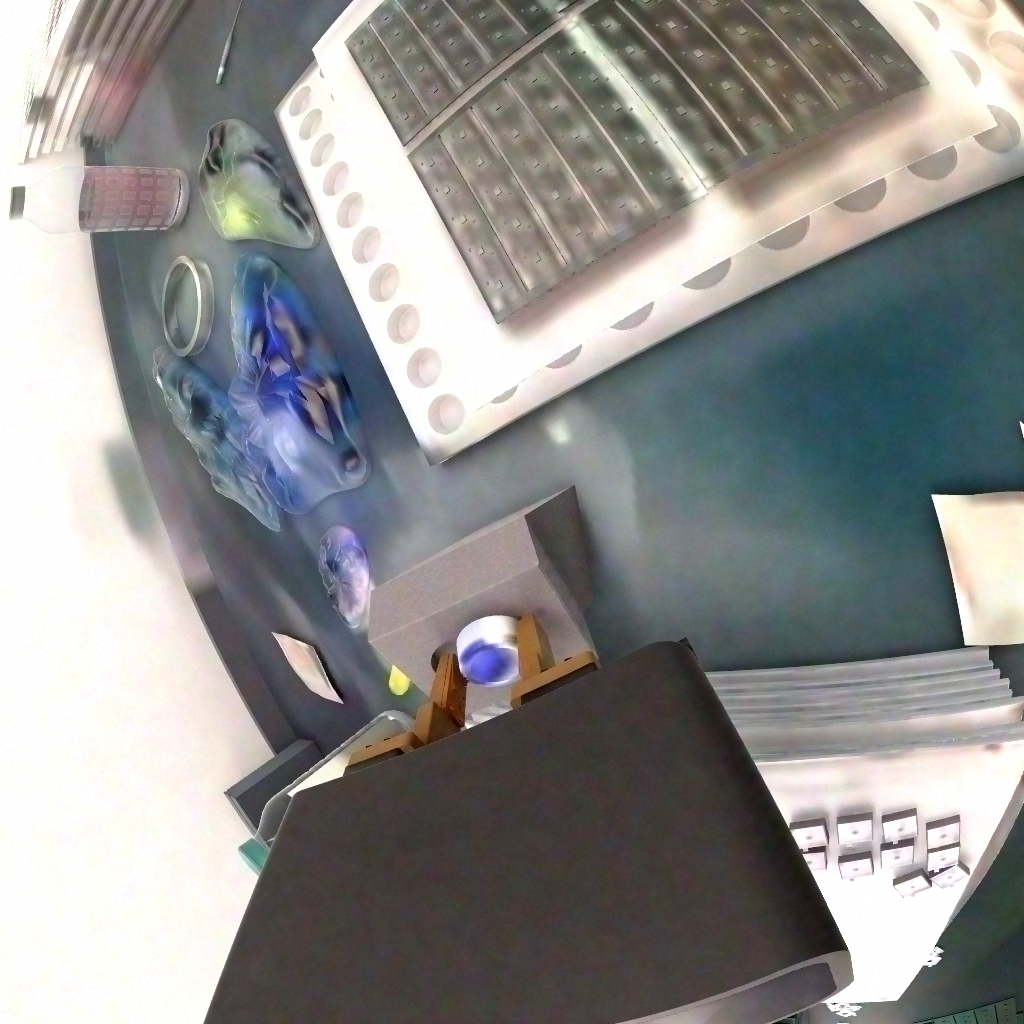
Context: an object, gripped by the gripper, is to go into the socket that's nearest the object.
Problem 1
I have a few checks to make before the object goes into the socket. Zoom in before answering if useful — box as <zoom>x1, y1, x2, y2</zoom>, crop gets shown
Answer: <zoom>400, 530, 600, 730</zoom>
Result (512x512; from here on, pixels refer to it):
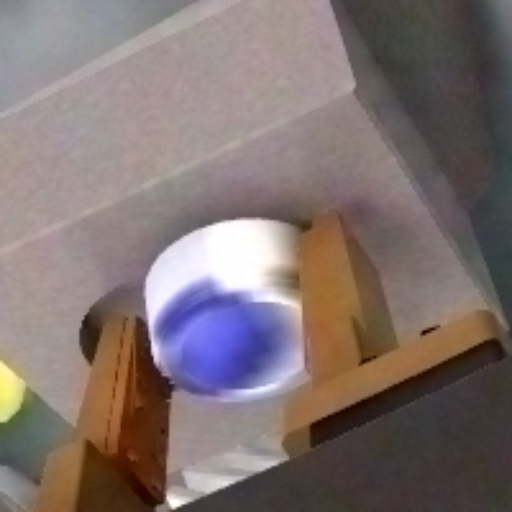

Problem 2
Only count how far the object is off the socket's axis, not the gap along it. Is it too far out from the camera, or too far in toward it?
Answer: Too far in toward the camera, 13.9 mm.

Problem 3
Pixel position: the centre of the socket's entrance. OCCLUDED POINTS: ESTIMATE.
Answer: [173, 334]

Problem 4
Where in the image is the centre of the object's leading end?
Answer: [238, 284]

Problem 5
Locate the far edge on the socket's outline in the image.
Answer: [184, 389]

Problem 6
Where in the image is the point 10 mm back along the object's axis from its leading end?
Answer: [247, 330]

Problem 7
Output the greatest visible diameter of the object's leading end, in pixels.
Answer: 188 px

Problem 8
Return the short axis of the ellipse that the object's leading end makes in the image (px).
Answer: 121 px

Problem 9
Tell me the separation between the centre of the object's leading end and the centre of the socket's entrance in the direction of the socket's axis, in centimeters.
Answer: 0.27 cm

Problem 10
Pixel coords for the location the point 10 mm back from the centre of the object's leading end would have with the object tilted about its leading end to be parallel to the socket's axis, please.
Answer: [247, 330]

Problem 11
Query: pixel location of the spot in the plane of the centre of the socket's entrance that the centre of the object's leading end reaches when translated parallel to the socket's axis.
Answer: [236, 272]
